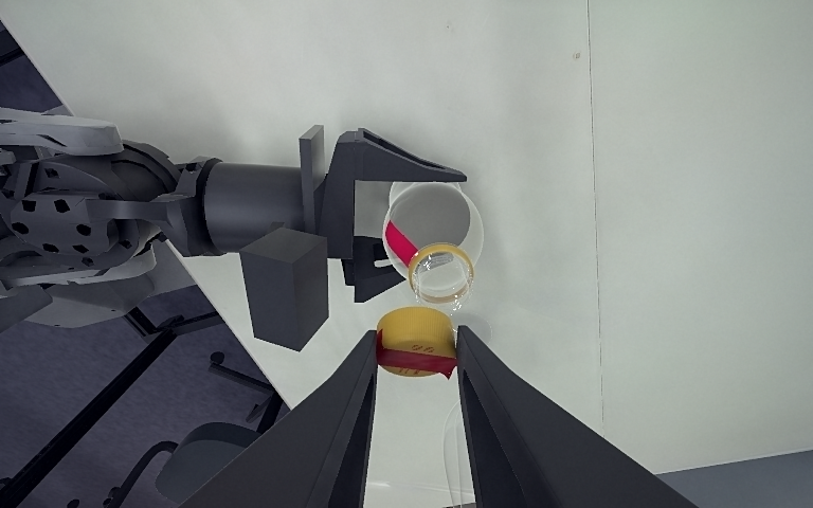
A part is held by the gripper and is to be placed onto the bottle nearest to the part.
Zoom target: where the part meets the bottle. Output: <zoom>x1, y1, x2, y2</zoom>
<zoom>340, 240, 520, 420</zoom>
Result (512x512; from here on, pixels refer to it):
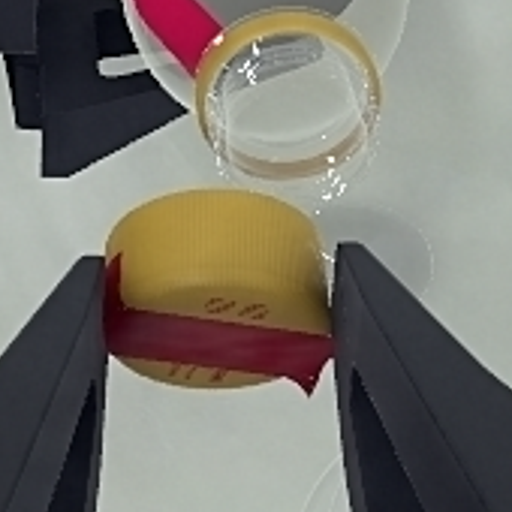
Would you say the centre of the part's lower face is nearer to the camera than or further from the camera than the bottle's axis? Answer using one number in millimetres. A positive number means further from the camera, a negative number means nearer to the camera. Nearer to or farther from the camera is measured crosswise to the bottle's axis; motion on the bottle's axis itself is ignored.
2.2
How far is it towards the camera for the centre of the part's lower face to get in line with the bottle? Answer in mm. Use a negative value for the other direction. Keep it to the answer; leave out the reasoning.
2.2
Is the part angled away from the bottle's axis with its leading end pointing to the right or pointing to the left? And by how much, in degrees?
right, 2°
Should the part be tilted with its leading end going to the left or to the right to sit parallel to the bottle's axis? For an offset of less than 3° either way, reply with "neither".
neither
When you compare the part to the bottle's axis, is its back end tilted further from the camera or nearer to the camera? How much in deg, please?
further, 16°
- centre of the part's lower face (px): [214, 254]
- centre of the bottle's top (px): [297, 147]
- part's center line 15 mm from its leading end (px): [216, 358]
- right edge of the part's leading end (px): [323, 246]
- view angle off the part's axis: 57°
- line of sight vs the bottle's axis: 35°
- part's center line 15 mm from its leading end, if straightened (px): [217, 338]
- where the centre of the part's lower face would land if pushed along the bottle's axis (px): [211, 167]
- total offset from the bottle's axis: 13.9 mm
